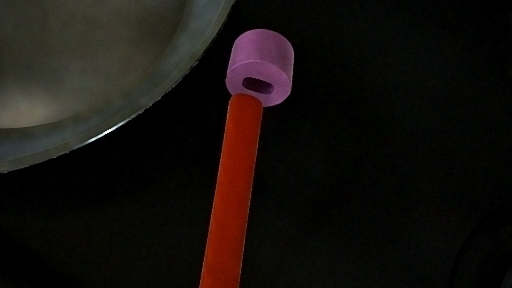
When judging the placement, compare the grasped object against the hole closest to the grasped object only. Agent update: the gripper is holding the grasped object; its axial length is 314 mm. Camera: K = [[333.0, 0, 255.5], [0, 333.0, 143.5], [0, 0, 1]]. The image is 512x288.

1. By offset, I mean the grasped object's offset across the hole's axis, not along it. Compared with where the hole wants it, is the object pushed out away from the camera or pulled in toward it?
Pulled in
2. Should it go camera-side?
No.
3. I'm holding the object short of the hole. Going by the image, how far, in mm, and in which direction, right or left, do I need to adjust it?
4.5 mm, right
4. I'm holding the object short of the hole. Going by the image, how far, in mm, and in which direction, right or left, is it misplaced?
4.5 mm, left
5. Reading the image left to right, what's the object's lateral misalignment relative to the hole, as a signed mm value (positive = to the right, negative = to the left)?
-4.5 mm
